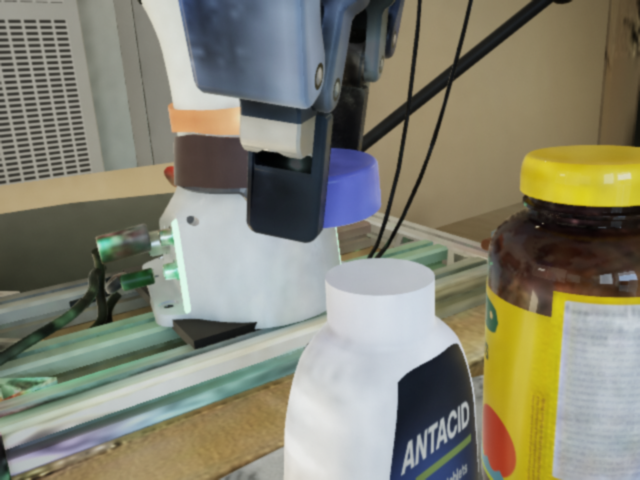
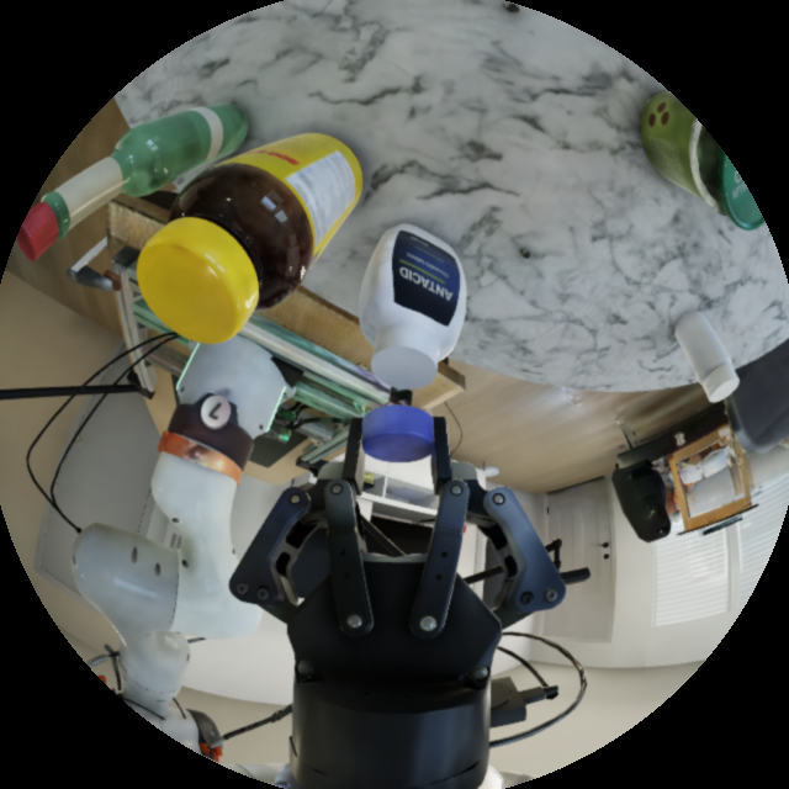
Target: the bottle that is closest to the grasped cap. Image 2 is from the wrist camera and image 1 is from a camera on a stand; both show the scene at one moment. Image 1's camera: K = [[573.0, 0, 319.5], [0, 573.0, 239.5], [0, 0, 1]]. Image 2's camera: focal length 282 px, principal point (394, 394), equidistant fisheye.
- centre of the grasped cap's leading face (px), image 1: (319, 207)
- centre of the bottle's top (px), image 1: (379, 274)
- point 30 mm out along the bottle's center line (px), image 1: (377, 183)
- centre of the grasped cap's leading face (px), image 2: (398, 424)
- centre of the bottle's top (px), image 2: (403, 370)
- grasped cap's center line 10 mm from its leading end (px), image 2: (398, 441)
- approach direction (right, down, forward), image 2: [0.12, -0.83, 0.54]
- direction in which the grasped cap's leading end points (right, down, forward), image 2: [0.02, -0.82, 0.57]
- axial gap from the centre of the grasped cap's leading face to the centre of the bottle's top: 21.9 mm
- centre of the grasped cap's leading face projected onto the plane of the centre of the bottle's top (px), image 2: (403, 391)
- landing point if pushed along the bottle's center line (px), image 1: (323, 270)
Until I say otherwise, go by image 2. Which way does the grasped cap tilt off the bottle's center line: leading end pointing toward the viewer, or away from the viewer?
away
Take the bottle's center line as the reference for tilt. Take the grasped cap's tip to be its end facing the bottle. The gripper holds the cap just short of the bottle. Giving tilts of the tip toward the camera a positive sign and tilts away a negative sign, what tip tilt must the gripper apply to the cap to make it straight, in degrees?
+2°
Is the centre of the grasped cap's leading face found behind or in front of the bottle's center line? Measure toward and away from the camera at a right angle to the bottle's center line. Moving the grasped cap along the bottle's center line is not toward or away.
behind
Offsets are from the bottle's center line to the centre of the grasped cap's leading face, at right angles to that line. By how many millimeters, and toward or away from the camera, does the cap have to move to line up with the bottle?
19.5 mm toward the camera.
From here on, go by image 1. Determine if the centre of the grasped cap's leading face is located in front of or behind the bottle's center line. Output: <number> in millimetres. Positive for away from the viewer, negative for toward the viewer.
6.1
